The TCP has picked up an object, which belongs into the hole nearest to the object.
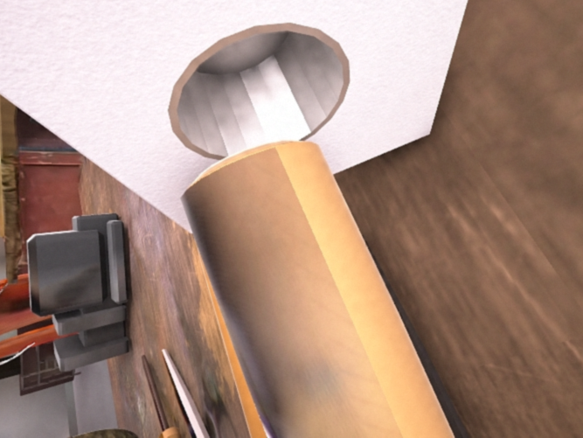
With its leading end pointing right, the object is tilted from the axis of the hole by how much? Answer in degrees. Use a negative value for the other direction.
-1

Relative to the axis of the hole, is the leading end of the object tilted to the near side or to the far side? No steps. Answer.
Near side

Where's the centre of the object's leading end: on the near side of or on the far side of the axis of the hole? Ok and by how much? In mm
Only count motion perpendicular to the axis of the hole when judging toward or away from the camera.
6 mm to the far side

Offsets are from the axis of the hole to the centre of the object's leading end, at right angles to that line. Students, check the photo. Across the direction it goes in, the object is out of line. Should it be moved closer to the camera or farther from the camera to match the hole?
Closer
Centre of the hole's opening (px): (265, 105)
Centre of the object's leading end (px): (248, 164)
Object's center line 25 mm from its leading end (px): (288, 261)
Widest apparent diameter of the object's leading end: 127 px
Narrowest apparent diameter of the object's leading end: 33 px
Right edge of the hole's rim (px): (343, 76)
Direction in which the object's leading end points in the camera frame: [-0.40, -0.91, 0.13]

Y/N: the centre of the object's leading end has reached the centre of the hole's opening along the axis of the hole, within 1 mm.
No
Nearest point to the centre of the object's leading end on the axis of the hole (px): (280, 138)
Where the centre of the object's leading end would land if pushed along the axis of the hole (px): (236, 131)
